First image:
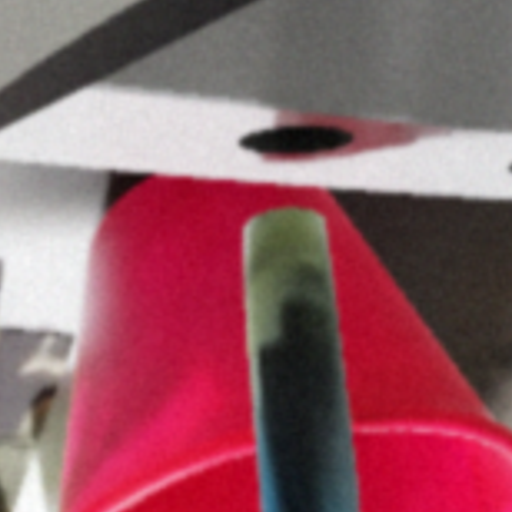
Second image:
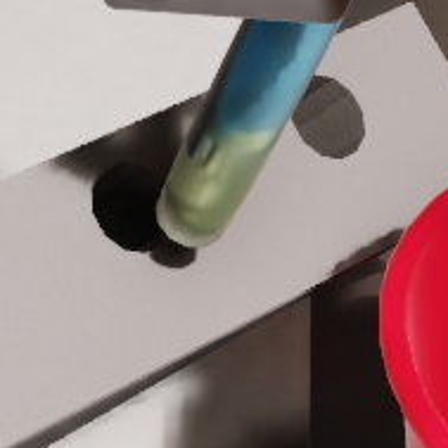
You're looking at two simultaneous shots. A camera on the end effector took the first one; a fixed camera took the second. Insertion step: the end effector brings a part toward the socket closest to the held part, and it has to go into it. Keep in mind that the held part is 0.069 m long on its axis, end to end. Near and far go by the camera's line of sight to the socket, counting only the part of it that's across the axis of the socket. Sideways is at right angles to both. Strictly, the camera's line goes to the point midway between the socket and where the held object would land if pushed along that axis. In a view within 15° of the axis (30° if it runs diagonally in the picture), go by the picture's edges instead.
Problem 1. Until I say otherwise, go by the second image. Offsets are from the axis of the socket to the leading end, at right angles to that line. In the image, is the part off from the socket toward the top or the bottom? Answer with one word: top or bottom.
bottom

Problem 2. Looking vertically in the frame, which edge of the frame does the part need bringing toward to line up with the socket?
The top edge

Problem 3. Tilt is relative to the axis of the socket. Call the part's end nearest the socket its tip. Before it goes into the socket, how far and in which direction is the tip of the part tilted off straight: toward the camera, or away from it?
2° away from the camera

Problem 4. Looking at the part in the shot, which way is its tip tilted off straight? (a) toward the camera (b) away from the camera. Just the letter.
b
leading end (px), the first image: (284, 227)
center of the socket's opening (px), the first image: (296, 140)
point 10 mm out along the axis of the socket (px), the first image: (298, 231)
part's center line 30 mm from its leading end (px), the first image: (308, 488)
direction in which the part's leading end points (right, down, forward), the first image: [-0.07, -0.80, 0.59]
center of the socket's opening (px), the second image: (133, 206)
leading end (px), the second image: (190, 217)
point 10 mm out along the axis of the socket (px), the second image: (169, 180)
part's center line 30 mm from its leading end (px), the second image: (265, 73)
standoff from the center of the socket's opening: 8.6 mm
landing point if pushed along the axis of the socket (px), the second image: (157, 238)
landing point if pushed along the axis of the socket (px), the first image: (282, 152)
